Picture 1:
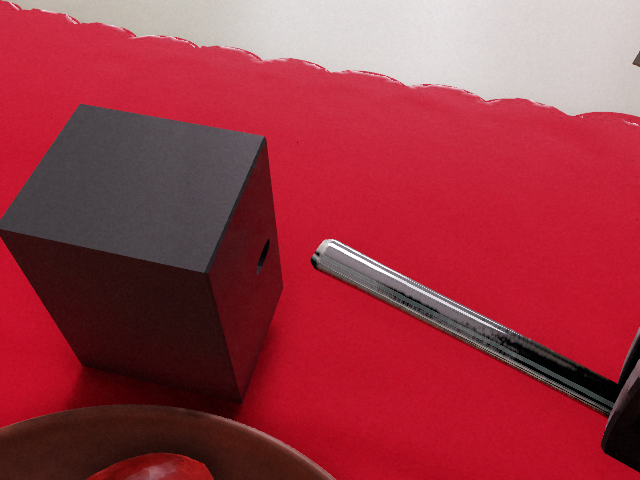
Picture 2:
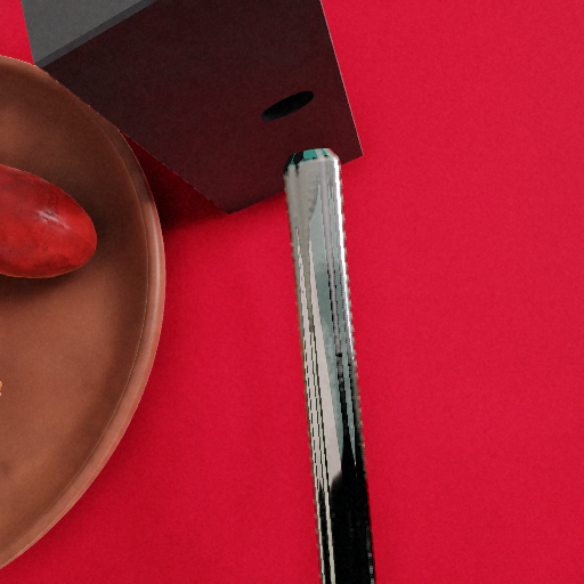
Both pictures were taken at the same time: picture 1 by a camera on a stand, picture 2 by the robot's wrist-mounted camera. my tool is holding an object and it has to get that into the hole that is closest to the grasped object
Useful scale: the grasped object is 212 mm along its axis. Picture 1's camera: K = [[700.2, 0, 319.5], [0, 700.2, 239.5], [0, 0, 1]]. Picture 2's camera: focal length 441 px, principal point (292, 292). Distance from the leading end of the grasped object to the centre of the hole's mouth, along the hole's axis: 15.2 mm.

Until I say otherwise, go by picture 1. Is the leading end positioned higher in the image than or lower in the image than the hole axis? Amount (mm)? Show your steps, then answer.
Leading end at (317, 250), hole at (263, 256)
Gap along the axis ≈ 15.2 mm
Pushed straight in, it lands at (262, 239)
Its miss has a component of 16.8 px up in the image
Scale that way ≈ 3.69 px/mm
Offset = 16.8 / 3.69 = 4.6 mm
=> 4.6 mm higher

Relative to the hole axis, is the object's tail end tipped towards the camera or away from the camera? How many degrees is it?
5 degrees towards

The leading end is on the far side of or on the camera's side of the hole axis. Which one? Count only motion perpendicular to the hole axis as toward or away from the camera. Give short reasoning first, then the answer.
Picture 1: leading end at (317, 250), hole at (263, 256)
Picture 2: leading end at (310, 153), hole at (287, 106)
Let g be the gap along the axis, d the offset away from picture 1's camera, and s the offset downward in picture 1
s ≈ -4.5 mm
In picture 1 it looks 13.8 mm out along the axis: 0.97 g + 0.24 d = 13.8
In picture 2 it looks 1.0 mm across the axis (right is positive): 0.62 d - 0.78 s = 1.0
Solving: g = 15.2 mm, d = -4.0 mm
=> Camera's side
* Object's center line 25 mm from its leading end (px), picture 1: (401, 294)
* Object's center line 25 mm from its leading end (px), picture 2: (320, 289)
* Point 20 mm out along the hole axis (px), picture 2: (318, 191)
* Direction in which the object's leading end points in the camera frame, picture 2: [-0.07, -0.99, 0.10]
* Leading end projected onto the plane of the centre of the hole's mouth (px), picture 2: (285, 85)

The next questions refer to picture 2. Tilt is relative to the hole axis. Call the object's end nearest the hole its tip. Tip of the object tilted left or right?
Right

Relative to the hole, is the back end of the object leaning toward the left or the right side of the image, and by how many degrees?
Toward the left side, 15 degrees
